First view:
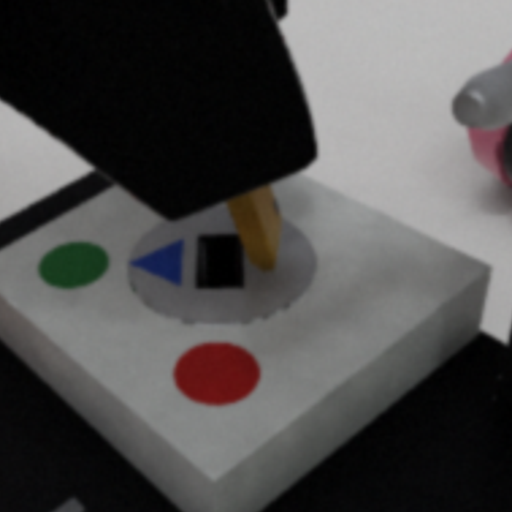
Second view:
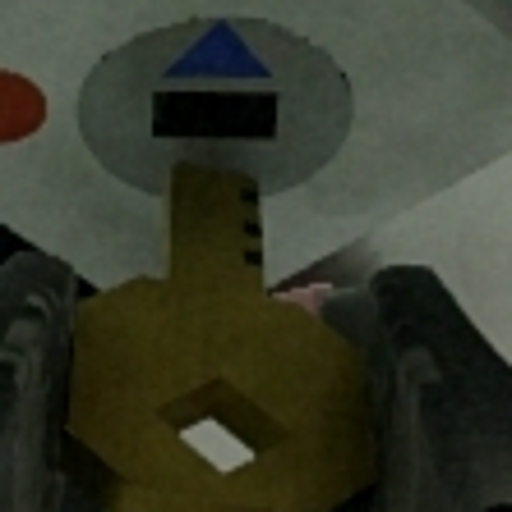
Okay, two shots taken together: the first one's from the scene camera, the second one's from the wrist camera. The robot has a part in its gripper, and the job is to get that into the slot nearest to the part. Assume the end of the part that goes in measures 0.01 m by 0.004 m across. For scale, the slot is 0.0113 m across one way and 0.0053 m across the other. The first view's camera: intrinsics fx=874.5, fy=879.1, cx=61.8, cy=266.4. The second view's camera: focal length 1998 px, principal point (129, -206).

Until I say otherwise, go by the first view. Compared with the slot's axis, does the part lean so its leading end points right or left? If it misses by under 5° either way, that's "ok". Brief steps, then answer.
Leading end at (271, 254)
10 mm back along its center line: (253, 206)
If it were straight, that would be at (271, 202)
The difference has a component of 18.2 px left
At about 6.79 px/mm, that's 18.2 / 6.79 = 2.7 mm
Its tail end leans asin(2.7 / 10) = 16° that way, so its leading end points right
So: Right
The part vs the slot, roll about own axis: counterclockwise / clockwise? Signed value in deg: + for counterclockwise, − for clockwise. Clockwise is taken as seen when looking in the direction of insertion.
-9
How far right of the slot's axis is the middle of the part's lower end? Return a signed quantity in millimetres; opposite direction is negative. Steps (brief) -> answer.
Leading end at (271, 254), slot at (219, 260)
Gap along the axis ≈ 1.1 mm
Pushed straight in, it lands at (271, 259)
Its miss has a component of 52.2 px right
Scale that way ≈ 6.39 px/mm
Offset = 52.2 / 6.39 = 8.2 mm
So: 8.2
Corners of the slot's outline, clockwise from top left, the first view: (201, 237), (238, 236), (239, 285), (199, 285)
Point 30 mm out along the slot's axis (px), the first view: (211, 94)
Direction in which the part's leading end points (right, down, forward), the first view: [0.41, 0.71, 0.57]
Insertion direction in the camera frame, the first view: [0.15, 0.76, 0.63]
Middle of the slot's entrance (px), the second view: (215, 115)
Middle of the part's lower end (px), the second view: (210, 173)
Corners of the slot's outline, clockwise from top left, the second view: (160, 95), (272, 97), (268, 135), (158, 133)
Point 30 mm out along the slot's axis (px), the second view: (224, 345)
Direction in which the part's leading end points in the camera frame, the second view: [0.02, -0.38, 0.92]
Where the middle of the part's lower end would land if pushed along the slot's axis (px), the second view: (210, 166)
